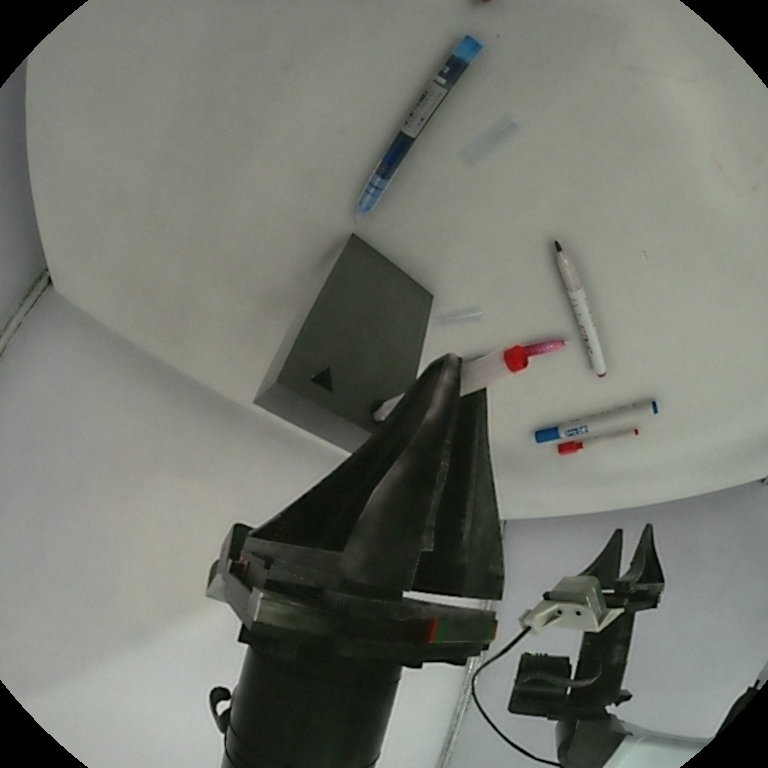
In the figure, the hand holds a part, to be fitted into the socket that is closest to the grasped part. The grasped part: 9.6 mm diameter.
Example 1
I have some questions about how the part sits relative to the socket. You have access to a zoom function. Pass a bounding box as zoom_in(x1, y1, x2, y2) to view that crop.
zoom_in(320, 360, 420, 460)
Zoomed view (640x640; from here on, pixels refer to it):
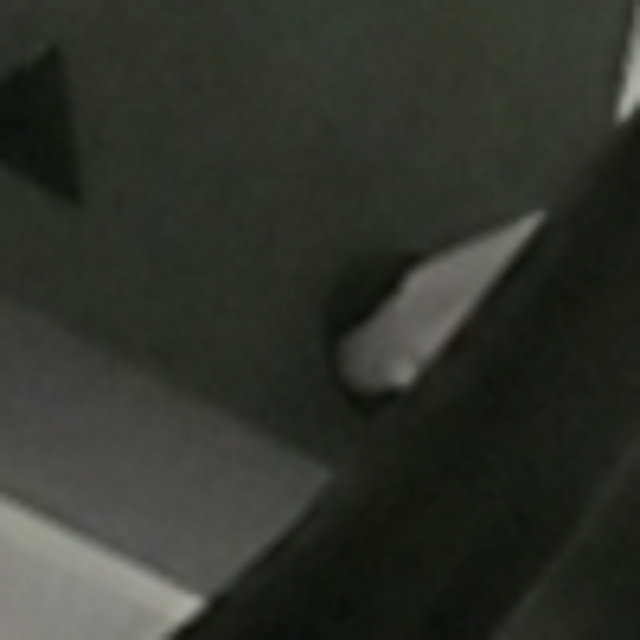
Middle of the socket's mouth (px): (403, 342)
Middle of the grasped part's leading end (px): (356, 365)
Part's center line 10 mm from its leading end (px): (430, 335)
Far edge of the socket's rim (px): (472, 317)
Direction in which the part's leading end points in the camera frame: [-0.55, 0.29, 0.78]
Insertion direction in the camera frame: [-0.60, 0.29, 0.74]
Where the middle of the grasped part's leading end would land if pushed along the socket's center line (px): (348, 367)
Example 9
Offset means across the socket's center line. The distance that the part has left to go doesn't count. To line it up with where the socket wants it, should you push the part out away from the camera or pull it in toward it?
Push out
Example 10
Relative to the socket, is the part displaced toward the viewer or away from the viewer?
Toward the viewer
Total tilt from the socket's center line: 4°
